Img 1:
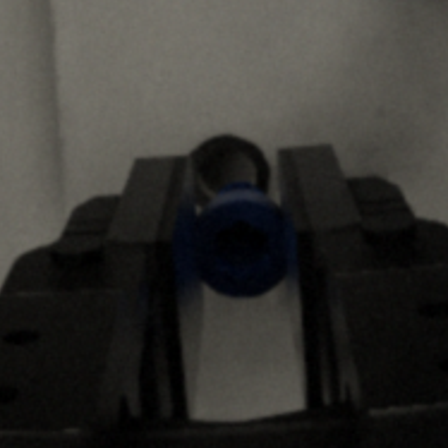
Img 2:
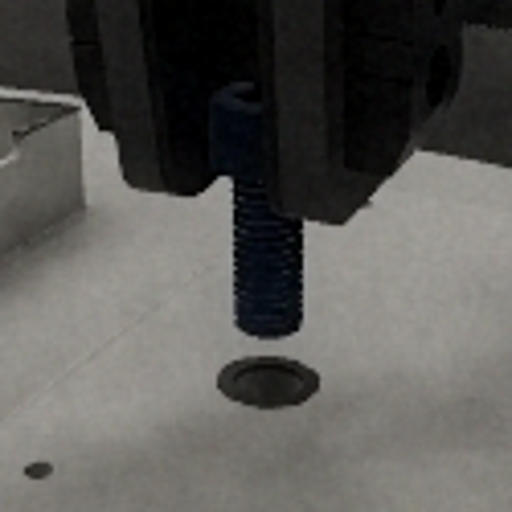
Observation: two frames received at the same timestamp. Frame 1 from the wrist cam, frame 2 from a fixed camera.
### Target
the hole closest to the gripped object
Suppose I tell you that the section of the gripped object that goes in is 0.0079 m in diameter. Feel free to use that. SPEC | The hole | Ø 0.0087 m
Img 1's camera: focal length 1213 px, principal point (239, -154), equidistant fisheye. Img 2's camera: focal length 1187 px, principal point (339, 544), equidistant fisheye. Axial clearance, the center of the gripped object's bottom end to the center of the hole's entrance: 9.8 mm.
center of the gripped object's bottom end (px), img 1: (241, 208)
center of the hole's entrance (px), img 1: (227, 176)
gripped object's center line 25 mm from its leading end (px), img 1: (241, 245)
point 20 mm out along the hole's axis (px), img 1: (226, 196)
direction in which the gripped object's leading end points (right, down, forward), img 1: [0.00, 0.12, 0.99]
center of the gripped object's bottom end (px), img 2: (268, 324)
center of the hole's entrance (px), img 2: (268, 380)
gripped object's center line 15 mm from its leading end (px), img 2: (267, 205)
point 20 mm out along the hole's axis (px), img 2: (270, 230)
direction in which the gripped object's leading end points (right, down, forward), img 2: [-0.02, 0.78, 0.62]
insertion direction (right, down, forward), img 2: [-0.04, 0.79, 0.61]
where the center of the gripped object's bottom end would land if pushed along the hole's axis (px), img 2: (268, 397)
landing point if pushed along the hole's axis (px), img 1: (240, 198)

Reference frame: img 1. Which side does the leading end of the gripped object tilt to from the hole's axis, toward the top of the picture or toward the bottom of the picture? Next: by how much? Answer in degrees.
up, 1°

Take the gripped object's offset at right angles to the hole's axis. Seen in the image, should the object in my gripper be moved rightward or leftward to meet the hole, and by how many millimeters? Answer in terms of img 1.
Leftward, 2.0 mm

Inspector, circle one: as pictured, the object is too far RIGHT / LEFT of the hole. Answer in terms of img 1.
Right

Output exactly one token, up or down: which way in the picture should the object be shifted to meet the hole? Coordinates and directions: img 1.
up

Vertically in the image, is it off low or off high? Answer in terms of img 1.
Low

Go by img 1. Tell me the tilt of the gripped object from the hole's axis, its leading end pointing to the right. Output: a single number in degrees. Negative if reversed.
0
